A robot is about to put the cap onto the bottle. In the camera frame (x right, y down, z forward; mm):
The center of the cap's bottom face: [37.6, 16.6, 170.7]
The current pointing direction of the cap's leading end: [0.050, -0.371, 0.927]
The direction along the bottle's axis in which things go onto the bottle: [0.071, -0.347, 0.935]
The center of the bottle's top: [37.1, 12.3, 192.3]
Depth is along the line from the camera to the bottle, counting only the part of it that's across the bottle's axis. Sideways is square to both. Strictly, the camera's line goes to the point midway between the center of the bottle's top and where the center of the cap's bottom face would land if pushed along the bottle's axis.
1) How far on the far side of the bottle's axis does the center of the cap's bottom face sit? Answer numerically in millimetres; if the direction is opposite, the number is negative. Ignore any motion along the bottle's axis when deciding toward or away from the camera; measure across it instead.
-3

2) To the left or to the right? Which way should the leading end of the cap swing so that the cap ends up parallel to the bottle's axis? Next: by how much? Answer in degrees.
Right, 1°

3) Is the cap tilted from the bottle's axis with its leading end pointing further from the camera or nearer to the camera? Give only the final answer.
Nearer

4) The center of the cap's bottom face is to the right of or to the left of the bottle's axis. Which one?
Right
